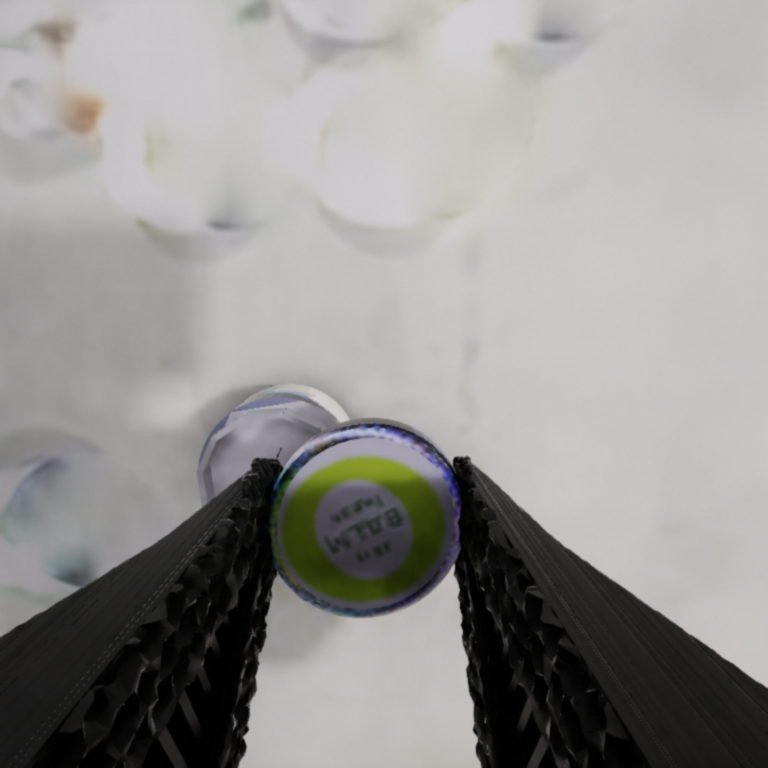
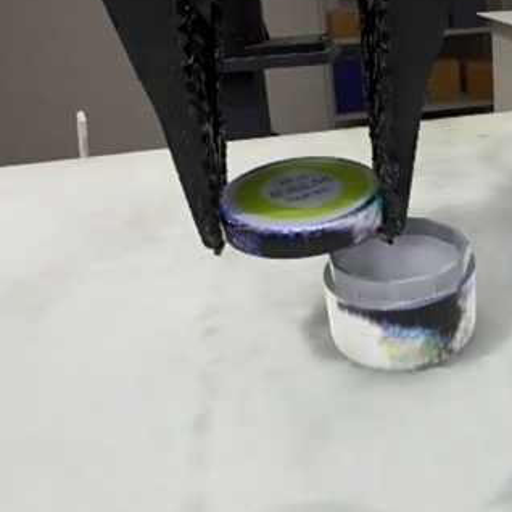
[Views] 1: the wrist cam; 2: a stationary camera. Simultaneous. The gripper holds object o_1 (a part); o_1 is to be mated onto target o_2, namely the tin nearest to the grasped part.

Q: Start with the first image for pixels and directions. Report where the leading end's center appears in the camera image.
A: (366, 512)

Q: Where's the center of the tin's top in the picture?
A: (272, 483)

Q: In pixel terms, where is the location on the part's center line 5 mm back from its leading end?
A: (365, 522)

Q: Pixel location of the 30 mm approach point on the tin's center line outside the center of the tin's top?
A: (234, 556)

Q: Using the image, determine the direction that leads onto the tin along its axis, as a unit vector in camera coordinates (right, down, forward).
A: [-0.04, -0.19, 0.98]

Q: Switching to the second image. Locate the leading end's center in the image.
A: (302, 213)

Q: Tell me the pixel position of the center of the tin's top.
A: (398, 246)

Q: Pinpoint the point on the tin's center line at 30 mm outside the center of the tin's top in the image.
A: (389, 132)

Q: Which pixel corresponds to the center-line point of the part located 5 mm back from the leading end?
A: (300, 195)

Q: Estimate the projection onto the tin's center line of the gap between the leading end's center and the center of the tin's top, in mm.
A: 11.4 mm

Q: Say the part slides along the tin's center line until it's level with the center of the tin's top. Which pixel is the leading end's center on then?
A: (308, 254)

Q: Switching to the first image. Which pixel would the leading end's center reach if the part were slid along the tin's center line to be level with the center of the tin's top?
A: (366, 489)

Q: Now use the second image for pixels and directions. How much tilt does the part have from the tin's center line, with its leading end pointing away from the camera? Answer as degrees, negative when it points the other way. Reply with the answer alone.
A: 4

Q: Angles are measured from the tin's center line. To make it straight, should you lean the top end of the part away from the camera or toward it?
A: away

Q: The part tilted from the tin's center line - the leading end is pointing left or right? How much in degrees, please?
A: left, 1°

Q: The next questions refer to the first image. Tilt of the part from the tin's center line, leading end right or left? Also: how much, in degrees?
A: right, 2°

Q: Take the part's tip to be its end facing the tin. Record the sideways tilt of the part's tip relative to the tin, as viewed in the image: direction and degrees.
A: Right, 2°
